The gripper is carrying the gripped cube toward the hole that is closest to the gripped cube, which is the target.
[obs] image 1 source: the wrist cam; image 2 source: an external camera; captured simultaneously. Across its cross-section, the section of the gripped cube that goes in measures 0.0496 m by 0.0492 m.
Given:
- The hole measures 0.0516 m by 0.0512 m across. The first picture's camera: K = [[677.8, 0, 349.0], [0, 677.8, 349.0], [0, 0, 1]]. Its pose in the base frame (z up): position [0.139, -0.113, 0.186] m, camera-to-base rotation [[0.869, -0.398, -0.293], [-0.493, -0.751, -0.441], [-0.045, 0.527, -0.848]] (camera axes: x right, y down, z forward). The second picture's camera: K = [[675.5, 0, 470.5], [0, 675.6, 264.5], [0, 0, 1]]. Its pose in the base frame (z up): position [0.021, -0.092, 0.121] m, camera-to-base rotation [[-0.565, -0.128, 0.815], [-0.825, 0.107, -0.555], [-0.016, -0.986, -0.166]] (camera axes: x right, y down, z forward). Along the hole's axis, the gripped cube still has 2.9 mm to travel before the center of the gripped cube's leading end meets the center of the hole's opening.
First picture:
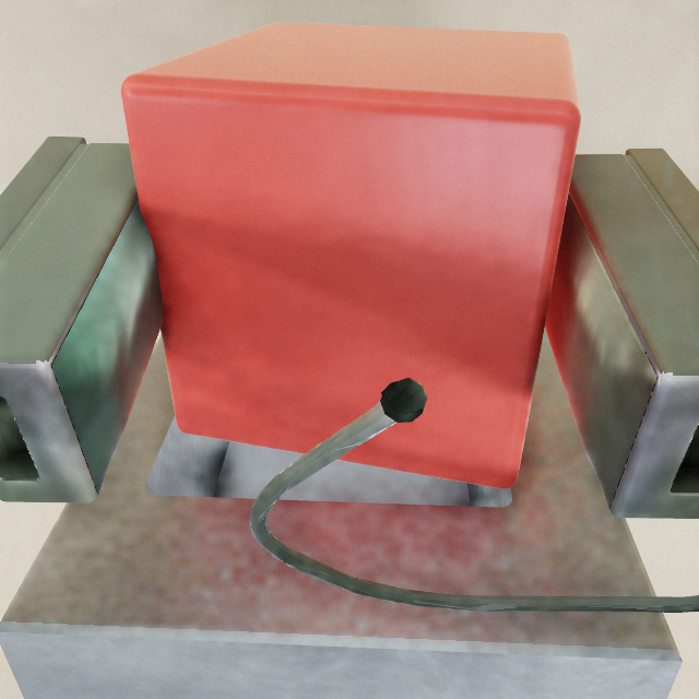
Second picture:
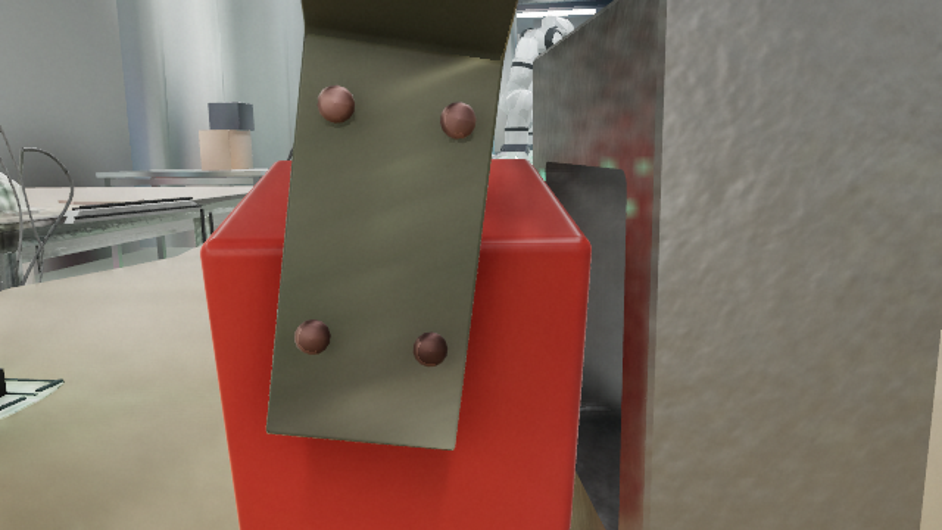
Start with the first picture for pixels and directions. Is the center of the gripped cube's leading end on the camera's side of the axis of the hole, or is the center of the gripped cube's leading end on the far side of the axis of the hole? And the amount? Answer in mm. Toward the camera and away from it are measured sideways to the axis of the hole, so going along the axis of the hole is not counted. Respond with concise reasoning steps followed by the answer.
The first picture: leading end at (373, 370), hole at (337, 391)
The second picture: leading end at (550, 326), hole at (574, 321)
Let g be the gap along the axis, d the offset away from the first picture's camera, and s the offset to the right in the first picture
s ≈ 6.1 mm
In the first picture it looks 3.5 mm out along the axis: 0.81 g + 0.58 d - 0.02 s = 3.5
In the second picture it looks 0.7 mm across the axis (down is positive): 0.98 d - 0.22 s = 0.7
Solving: g = 3.0 mm, d = 2.1 mm
So: 2.1 mm to the far side

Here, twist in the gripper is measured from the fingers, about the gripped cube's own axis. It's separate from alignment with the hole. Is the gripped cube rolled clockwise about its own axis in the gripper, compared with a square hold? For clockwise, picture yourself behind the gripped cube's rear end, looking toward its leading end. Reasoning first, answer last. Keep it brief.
Across its leading end, its midline runs from (237, 351) to (522, 391)
Square in the fingers, that would run from (228, 368) to (519, 372)
So it's rolled about 13° clockwise
So: Yes

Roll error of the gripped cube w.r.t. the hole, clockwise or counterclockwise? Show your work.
Across its leading end, its midline runs from (237, 351) to (522, 391)
Matched to the hole, that would run from (229, 366) to (520, 374)
So it's rolled about 11° clockwise
So: Clockwise

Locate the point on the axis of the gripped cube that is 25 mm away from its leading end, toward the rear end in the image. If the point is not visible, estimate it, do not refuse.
(376, 231)

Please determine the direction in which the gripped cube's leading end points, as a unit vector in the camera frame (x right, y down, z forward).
[0.00, 0.85, 0.53]

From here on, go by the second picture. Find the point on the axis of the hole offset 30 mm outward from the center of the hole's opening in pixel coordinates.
(392, 328)

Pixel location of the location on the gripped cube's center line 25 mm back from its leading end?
(406, 331)

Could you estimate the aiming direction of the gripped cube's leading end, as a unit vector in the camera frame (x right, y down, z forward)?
[1.00, -0.02, 0.08]

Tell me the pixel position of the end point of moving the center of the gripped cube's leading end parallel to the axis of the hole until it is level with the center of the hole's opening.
(566, 325)

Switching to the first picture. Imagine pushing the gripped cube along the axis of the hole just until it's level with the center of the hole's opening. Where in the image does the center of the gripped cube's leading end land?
(373, 384)
